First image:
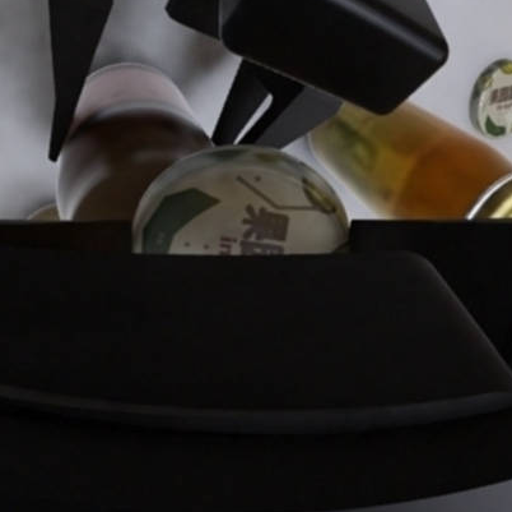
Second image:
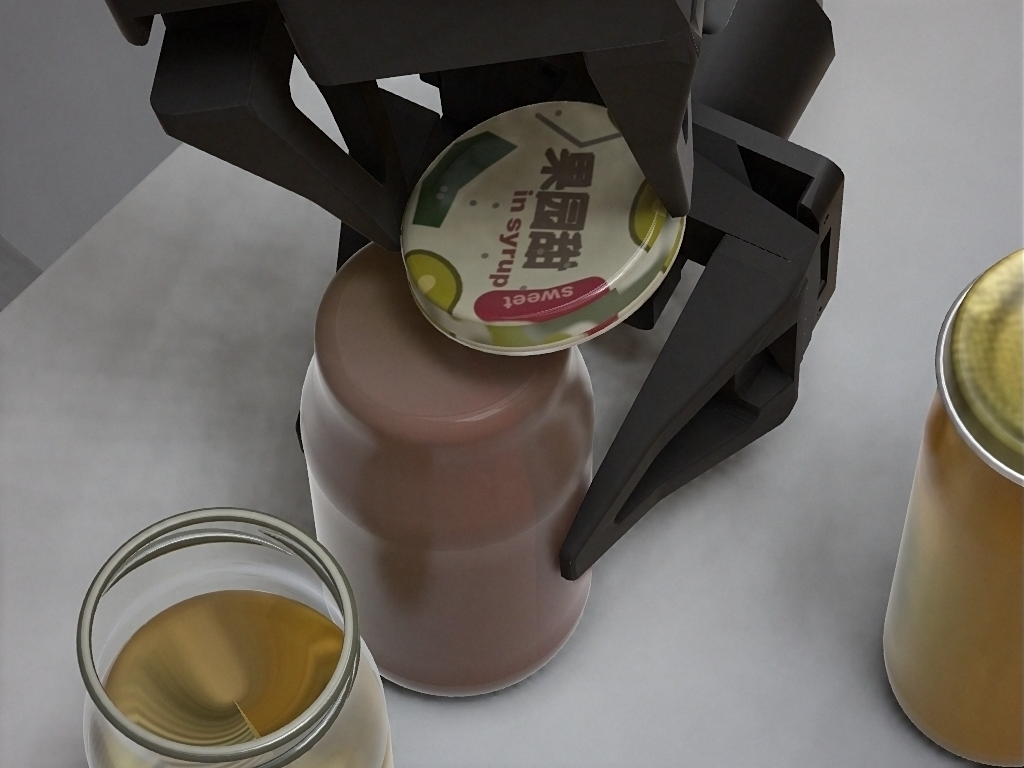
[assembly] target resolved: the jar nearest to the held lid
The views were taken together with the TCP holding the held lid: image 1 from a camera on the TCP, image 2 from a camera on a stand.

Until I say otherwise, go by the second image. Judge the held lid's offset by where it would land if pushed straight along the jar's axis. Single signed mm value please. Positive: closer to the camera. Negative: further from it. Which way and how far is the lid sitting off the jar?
-8

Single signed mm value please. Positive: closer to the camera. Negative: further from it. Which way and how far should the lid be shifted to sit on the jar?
8

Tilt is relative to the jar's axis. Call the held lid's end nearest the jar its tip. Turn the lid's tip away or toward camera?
away

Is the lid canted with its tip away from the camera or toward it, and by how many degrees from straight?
Tip toward the camera, 6°

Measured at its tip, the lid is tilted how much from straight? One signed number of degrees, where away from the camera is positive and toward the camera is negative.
-6°

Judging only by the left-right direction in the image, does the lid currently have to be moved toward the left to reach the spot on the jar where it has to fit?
Yes

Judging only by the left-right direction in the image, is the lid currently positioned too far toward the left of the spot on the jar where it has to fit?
No

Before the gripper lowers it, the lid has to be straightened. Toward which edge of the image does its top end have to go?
Right

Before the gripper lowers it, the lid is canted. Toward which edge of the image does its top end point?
Left

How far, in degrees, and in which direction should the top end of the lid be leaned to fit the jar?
16° to the right
